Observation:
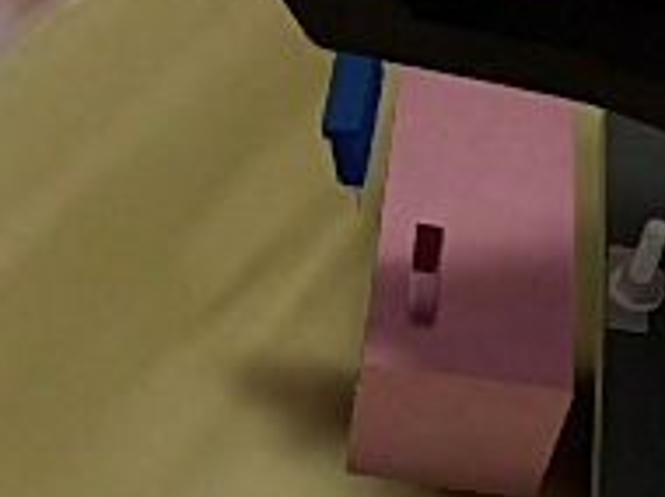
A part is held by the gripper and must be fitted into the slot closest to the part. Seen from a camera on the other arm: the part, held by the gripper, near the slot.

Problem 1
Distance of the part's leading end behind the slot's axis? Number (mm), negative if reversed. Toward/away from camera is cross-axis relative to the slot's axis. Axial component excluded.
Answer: -8

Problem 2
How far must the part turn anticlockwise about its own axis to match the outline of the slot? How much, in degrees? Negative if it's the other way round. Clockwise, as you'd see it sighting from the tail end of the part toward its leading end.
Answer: 2

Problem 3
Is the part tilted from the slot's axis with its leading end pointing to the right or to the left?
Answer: right

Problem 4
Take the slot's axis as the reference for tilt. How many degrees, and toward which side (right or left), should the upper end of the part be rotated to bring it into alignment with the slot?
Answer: 10° to the right

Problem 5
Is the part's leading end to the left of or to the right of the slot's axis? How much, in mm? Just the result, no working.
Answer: 10 mm left

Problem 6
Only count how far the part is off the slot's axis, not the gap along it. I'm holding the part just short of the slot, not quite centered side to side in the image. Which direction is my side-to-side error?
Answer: Leftward.

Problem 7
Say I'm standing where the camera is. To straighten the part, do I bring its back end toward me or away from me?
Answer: Away

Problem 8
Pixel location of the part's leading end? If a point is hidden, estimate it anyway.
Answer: [368, 165]

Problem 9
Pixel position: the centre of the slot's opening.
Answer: [425, 273]

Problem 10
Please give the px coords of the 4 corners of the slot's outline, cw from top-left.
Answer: [416, 222], [444, 226], [435, 326], [405, 322]

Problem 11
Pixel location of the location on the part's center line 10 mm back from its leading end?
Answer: [359, 113]

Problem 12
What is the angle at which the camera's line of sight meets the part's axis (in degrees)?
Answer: 39

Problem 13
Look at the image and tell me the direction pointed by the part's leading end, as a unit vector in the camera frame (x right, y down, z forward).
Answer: [0.19, 0.55, 0.81]

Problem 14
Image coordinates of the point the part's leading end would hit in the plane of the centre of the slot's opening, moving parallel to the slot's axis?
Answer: [350, 304]
